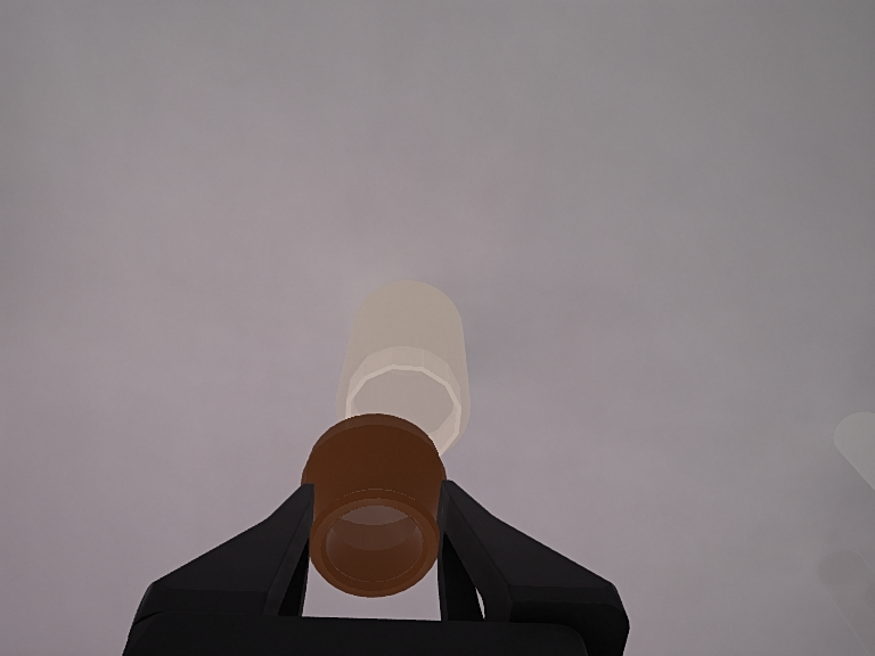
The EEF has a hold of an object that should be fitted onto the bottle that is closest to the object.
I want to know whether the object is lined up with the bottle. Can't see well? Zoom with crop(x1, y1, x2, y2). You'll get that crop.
crop(230, 330, 520, 620)
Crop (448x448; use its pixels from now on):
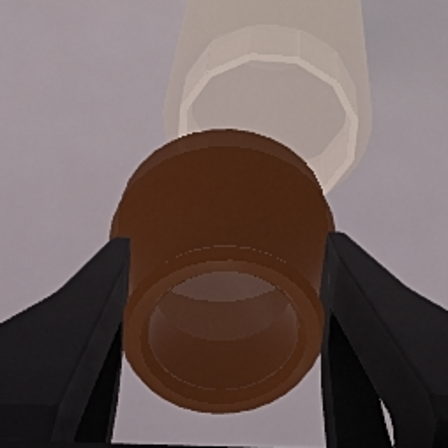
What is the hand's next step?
Tilt the object's tail end 4° left, pivoting on its leading end. Shift the object 7 mm right and 13 mm to the near side. Then guide it straight on.
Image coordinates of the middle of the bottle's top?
[267, 134]
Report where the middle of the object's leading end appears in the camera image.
[223, 218]
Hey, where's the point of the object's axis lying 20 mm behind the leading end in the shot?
[223, 285]
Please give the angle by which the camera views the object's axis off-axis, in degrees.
35
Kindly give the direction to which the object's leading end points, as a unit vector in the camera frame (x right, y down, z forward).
[-0.08, -0.41, 0.91]
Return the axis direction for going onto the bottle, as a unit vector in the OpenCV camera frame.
[-0.01, -0.40, 0.92]
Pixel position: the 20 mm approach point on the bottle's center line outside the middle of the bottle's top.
[263, 191]
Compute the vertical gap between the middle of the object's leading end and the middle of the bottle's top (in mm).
11
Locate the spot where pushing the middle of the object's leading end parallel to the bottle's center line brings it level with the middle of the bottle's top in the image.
[226, 187]
